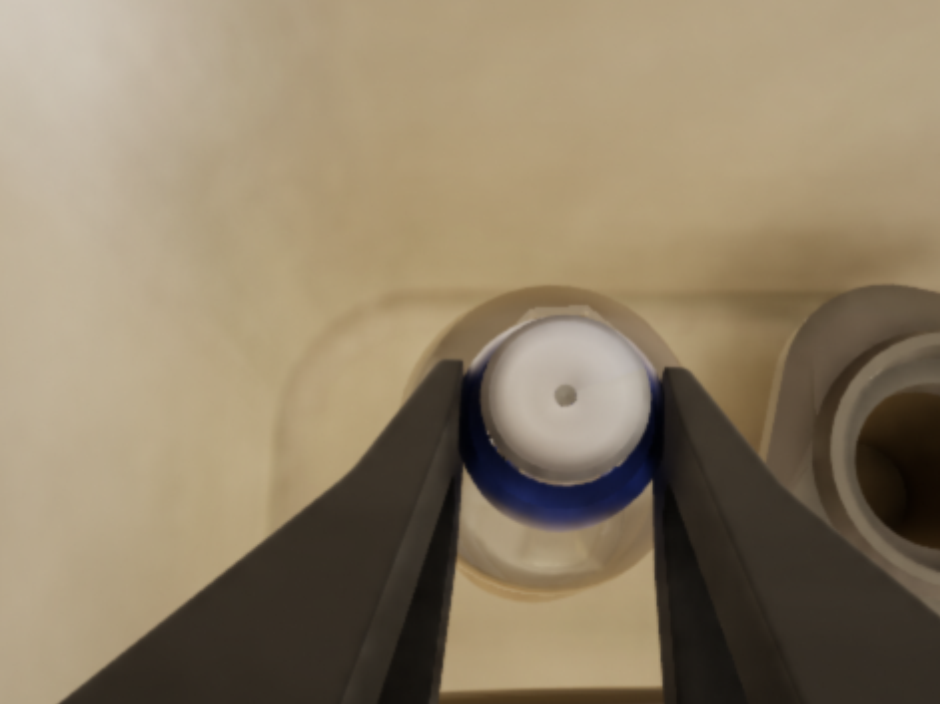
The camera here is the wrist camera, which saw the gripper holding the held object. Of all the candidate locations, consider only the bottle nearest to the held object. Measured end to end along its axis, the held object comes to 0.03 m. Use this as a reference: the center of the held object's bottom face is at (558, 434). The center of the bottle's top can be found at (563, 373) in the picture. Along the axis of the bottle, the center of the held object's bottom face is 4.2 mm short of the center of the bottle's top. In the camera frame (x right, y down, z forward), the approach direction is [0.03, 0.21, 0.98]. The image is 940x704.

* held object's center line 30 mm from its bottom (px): (565, 395)
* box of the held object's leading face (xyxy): [461, 339, 656, 531]
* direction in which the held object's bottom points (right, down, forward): [0.05, 0.18, 0.98]
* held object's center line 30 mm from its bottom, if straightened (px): (572, 387)
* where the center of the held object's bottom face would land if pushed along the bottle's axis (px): (556, 439)
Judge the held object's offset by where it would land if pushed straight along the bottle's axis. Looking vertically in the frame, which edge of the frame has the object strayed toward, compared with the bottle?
The bottom edge
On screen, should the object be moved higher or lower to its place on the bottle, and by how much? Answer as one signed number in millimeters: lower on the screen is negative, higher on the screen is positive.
+9.4 mm
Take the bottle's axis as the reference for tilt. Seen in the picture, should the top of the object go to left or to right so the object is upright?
right
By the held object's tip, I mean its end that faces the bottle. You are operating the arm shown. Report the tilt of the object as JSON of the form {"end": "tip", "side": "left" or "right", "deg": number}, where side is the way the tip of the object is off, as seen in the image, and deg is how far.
{"end": "tip", "side": "right", "deg": 1.5}
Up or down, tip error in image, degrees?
Up 1.7°
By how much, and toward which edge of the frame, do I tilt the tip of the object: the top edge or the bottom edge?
1.7° toward the bottom edge
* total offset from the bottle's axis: 9.5 mm
